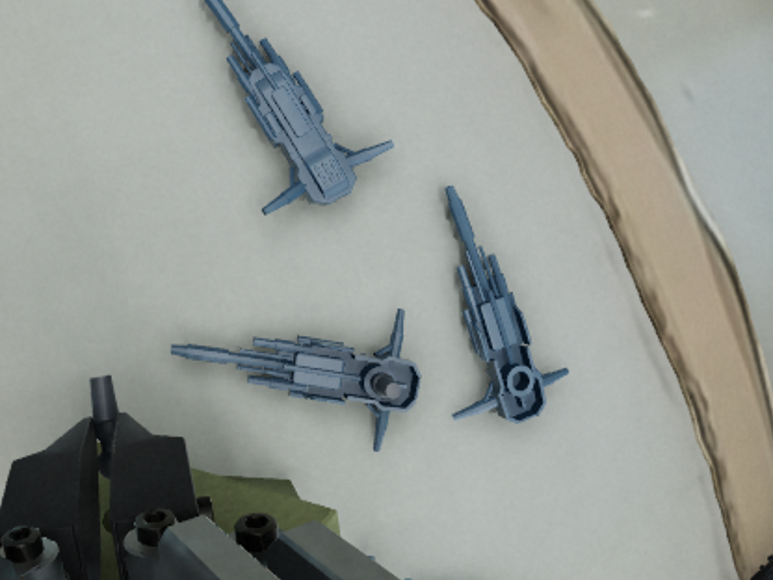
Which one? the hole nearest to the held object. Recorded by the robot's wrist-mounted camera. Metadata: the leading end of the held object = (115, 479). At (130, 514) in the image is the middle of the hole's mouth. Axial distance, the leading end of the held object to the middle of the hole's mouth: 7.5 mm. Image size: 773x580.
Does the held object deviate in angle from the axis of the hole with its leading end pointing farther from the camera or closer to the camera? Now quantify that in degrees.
closer, 22 degrees

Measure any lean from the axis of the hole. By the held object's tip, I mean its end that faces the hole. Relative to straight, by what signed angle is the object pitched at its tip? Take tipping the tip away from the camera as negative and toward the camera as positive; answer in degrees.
+22°

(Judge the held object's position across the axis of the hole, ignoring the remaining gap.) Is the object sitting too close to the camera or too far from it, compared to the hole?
Too far

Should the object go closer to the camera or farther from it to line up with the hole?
Closer
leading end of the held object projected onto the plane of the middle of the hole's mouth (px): (125, 505)
